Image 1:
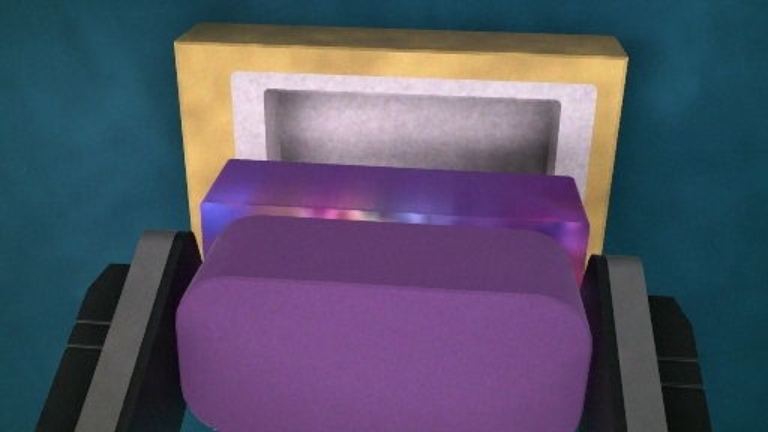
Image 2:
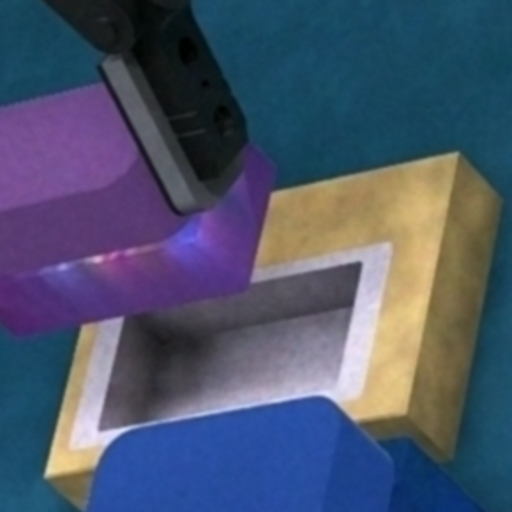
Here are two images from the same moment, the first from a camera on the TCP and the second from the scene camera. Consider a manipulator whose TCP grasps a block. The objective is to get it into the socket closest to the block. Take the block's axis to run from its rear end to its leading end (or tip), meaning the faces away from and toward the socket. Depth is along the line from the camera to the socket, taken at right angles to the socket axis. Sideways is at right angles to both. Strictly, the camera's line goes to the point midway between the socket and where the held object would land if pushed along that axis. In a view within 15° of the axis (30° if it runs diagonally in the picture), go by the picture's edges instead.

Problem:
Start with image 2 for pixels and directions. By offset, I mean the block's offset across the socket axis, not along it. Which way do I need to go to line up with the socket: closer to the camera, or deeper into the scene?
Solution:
Closer to the camera.
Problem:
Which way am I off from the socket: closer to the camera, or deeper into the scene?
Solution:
Deeper into the scene.
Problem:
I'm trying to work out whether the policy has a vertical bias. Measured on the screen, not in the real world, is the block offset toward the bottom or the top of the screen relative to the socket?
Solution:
Top
